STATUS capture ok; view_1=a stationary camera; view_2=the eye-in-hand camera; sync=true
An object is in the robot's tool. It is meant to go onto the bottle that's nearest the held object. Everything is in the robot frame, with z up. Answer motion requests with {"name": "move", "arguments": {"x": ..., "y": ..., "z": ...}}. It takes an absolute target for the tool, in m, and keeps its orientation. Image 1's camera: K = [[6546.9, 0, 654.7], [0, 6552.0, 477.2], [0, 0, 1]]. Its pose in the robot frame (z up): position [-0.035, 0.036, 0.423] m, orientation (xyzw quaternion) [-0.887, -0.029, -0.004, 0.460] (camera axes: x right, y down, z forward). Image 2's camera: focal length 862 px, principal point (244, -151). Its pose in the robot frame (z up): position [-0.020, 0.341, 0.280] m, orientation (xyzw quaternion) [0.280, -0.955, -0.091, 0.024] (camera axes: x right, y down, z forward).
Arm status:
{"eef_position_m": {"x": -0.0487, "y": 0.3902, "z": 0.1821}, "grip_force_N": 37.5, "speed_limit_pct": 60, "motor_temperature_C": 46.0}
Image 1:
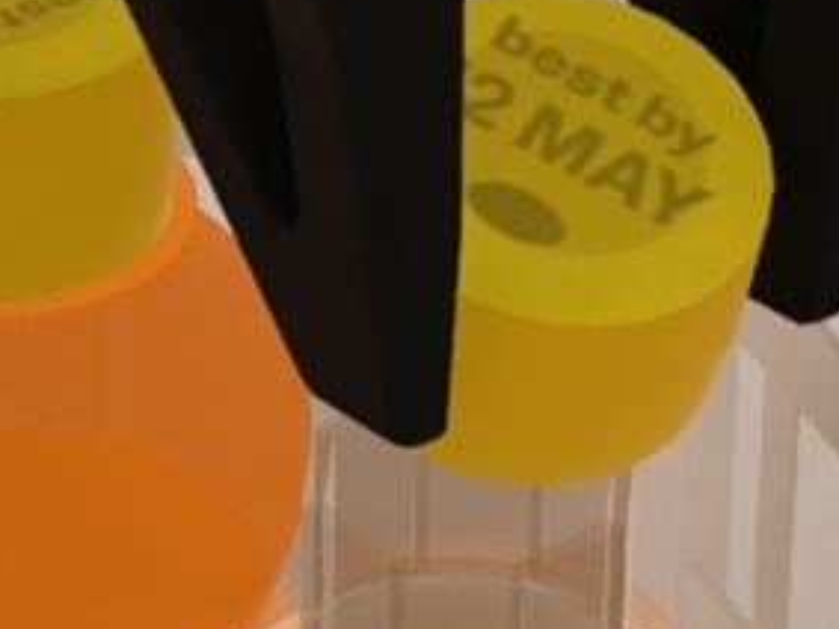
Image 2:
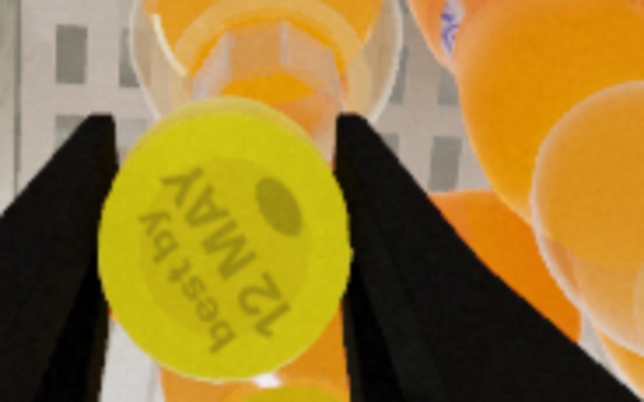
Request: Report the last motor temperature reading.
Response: 46.0 C
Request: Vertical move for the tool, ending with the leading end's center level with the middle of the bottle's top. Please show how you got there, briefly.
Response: Now at {"x": -0.0487, "y": 0.3902, "z": 0.1821}
Move by {"x": 0.0000, "y": 0.0000, "z": -0.0081}
x: -0.0487 + 0.0000 = -0.0487
y: 0.3902 + 0.0000 = 0.3902
z: 0.1821 - 0.0081 = 0.1740
=> {"name": "move", "arguments": {"x": -0.0487, "y": 0.3902, "z": 0.1740}}
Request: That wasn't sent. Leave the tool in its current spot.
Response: {"name": "move", "arguments": {"x": -0.0487, "y": 0.3902, "z": 0.1821}}
